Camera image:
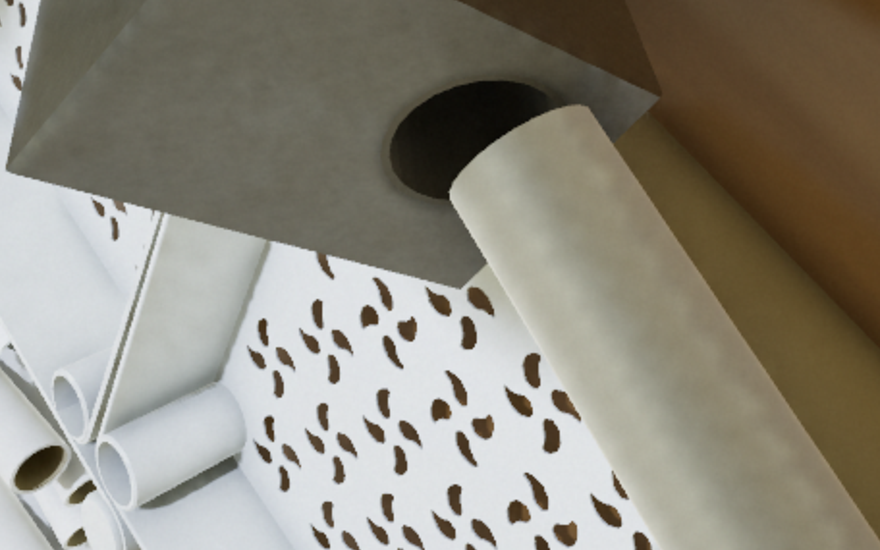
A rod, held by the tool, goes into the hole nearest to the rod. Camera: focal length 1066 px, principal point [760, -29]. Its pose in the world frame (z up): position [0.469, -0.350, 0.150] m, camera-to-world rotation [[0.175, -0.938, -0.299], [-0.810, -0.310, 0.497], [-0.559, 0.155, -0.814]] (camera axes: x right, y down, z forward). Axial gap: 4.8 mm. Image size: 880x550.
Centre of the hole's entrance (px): [479, 142]
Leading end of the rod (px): [522, 154]
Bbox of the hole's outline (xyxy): [388, 80, 564, 200]
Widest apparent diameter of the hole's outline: 179 px
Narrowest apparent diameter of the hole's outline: 115 px
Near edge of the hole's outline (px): [464, 83]
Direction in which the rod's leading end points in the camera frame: [-0.58, -0.75, 0.32]
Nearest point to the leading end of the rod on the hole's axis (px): [486, 175]
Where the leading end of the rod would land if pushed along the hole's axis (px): [514, 122]
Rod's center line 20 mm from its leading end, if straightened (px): [562, 311]
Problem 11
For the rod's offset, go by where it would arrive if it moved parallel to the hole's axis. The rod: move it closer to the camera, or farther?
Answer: Farther
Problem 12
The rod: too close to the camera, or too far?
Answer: Too close
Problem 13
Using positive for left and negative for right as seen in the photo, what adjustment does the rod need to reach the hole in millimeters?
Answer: +4.1 mm
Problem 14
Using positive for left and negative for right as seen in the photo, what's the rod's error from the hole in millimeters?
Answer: -4.1 mm
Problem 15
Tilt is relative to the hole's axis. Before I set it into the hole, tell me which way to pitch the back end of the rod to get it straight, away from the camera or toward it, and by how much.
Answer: Toward the camera by 22°
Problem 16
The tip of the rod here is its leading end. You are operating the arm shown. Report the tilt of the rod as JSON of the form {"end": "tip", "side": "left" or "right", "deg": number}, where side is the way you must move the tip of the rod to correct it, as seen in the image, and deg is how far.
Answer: {"end": "tip", "side": "right", "deg": 17}
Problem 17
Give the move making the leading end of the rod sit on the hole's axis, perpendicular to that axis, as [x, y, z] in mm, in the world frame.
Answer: [-2.8, 2.5, 2.5]
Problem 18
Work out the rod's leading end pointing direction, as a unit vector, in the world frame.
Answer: [0.50, 0.86, -0.05]
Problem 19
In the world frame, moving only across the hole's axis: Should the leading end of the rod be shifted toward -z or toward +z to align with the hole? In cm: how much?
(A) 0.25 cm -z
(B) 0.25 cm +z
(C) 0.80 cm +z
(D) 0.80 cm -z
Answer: B
